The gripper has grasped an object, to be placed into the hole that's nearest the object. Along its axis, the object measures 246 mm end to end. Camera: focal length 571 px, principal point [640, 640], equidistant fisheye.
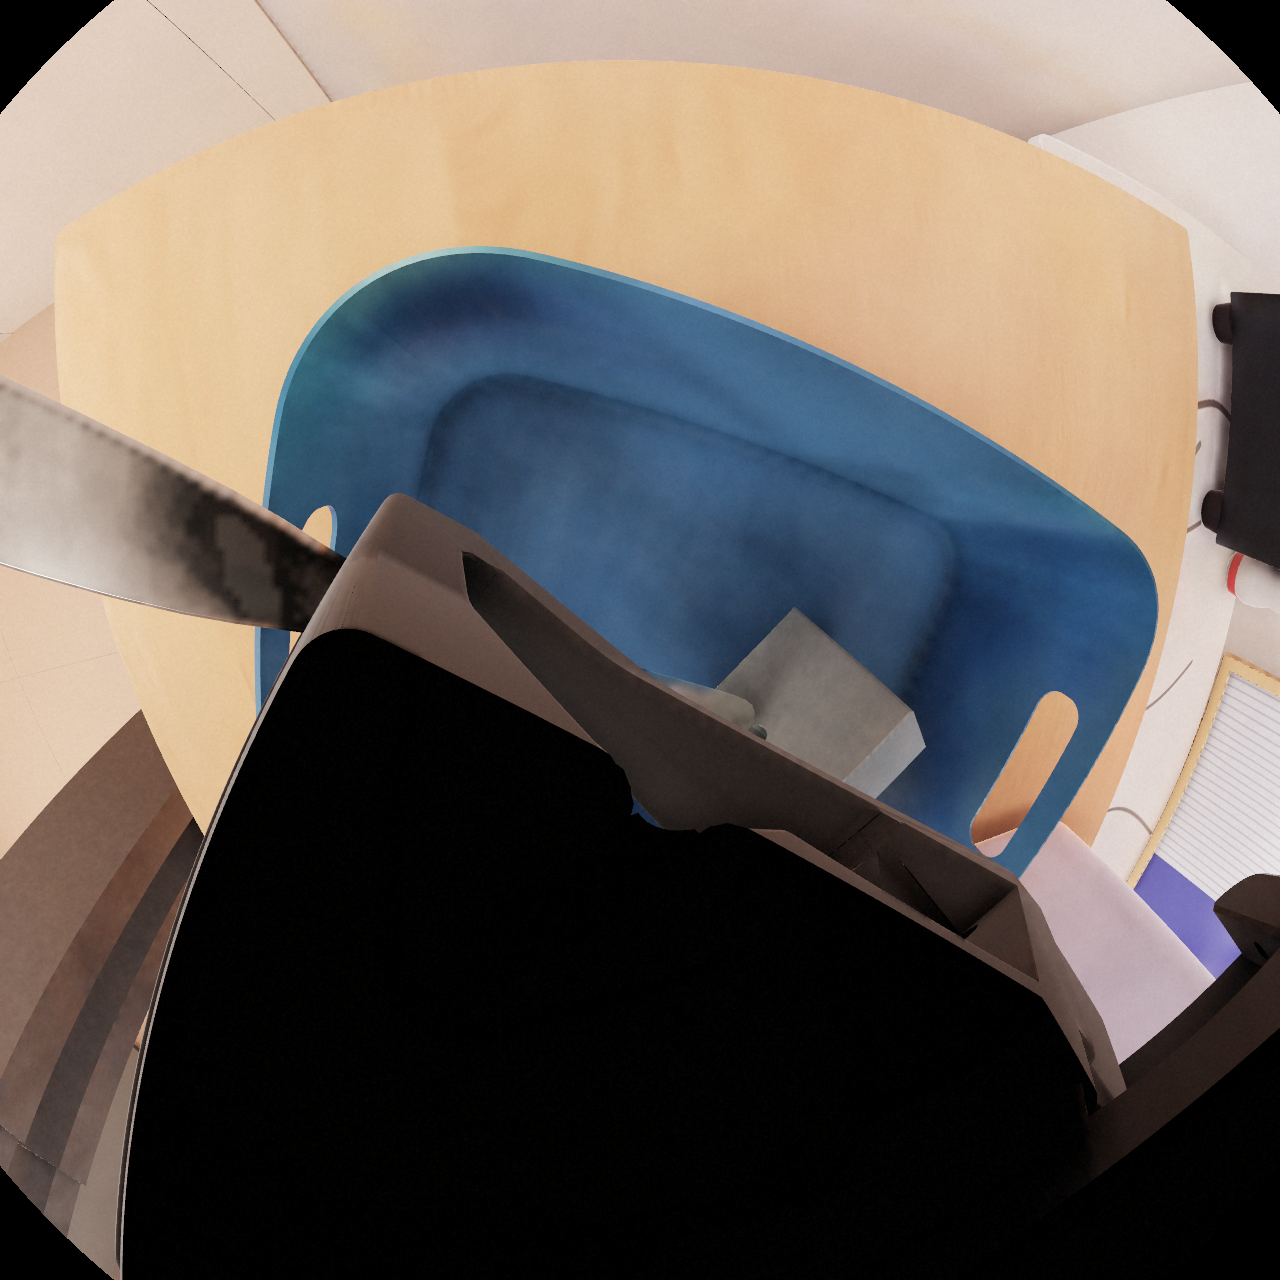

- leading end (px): [742, 725]
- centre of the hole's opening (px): [742, 748]
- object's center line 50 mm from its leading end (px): [649, 698]
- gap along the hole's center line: 1 mm
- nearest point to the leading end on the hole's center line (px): [741, 748]
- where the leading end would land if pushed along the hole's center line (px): [743, 725]
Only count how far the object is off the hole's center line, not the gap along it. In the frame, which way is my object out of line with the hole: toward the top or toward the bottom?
top
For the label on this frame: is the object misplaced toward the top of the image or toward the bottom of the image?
Top
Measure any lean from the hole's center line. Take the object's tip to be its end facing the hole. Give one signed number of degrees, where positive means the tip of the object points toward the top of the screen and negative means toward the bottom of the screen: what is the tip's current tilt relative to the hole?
9.2
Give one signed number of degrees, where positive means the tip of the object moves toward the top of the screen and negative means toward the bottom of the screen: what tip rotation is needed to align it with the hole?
-9.2
